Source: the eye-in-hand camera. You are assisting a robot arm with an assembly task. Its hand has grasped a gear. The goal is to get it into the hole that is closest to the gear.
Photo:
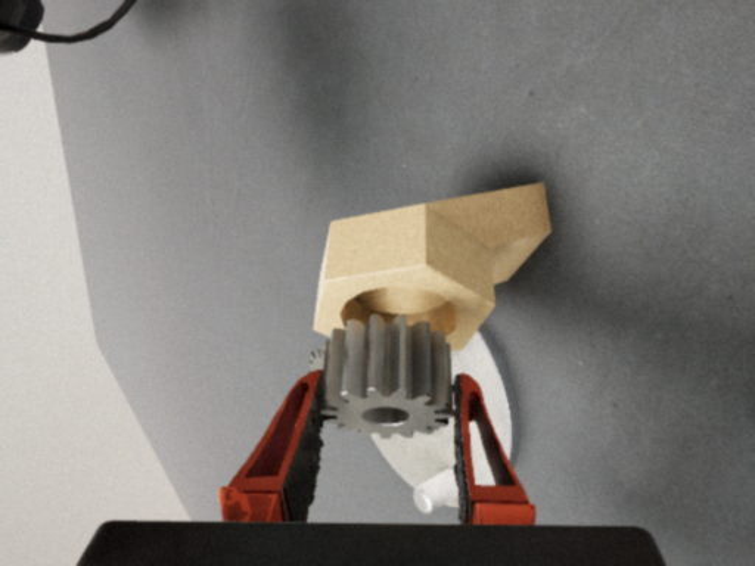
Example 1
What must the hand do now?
Move the gear 3.9 mm to the right and 4.4 mm further from the camera. Then guide it straight in.
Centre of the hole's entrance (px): (399, 319)
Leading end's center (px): (387, 346)
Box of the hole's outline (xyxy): [340, 286, 460, 346]
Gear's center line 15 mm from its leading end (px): (386, 386)
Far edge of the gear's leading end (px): (387, 373)
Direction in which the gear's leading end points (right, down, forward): [0.04, -0.82, 0.57]
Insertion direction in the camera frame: [0.04, -0.83, 0.56]
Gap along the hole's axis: 13.3 mm
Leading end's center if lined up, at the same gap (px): (399, 352)
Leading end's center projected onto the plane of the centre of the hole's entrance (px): (389, 312)
